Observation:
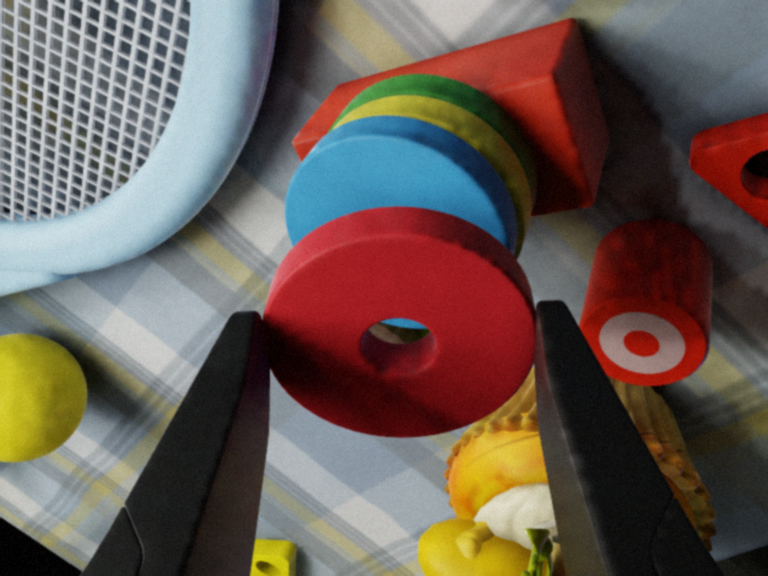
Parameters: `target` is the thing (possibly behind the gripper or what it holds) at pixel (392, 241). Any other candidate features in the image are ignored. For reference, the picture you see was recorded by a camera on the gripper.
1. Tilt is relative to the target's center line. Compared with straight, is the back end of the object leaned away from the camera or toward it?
Toward the camera

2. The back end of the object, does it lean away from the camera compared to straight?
No

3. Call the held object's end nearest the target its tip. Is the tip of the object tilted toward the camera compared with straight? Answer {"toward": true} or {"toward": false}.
{"toward": false}

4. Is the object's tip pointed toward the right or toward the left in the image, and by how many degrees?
Toward the left, 15°

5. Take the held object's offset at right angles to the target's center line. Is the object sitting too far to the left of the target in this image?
No

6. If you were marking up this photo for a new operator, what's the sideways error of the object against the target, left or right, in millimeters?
Right, 7.1 mm

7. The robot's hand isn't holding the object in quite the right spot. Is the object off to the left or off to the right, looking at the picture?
It's off to the right.
